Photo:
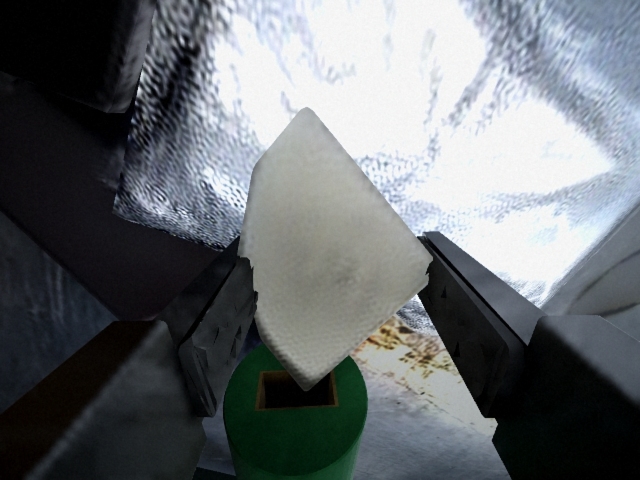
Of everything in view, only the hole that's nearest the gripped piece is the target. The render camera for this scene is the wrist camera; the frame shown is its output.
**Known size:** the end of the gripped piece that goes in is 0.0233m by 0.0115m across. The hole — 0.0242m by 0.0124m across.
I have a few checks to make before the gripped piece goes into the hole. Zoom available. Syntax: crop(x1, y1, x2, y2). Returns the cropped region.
crop(130, 120, 490, 480)
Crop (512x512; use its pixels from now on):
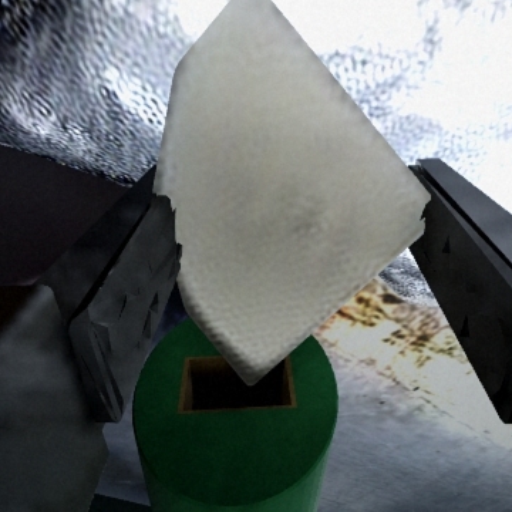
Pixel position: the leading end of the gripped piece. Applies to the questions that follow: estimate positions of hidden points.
x=252, y=362
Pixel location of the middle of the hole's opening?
x=237, y=380
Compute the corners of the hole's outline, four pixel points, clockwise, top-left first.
x=189, y=359, x=285, y=355, x=291, y=404, x=182, y=411
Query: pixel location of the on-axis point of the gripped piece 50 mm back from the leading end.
x=261, y=160
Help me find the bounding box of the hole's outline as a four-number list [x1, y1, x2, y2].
[182, 355, 291, 411]
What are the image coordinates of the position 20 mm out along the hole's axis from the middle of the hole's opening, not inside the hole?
x=238, y=322
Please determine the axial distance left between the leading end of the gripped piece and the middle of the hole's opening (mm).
7.3 mm
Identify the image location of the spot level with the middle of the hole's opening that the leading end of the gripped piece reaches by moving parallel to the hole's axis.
x=251, y=382
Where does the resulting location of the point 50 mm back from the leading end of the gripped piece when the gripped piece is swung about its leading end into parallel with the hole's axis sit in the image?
x=258, y=168
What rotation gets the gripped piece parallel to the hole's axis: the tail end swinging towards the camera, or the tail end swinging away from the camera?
towards
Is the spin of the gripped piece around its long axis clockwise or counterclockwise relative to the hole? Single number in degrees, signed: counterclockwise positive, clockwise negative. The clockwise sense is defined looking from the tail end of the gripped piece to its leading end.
-7
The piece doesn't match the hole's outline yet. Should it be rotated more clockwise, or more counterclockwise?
It should be rotated more counterclockwise.
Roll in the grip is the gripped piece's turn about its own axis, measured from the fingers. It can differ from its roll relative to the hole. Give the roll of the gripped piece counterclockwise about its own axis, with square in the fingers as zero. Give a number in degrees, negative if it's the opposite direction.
0
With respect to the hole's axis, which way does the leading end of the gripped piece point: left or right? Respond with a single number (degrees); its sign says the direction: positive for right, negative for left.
-1
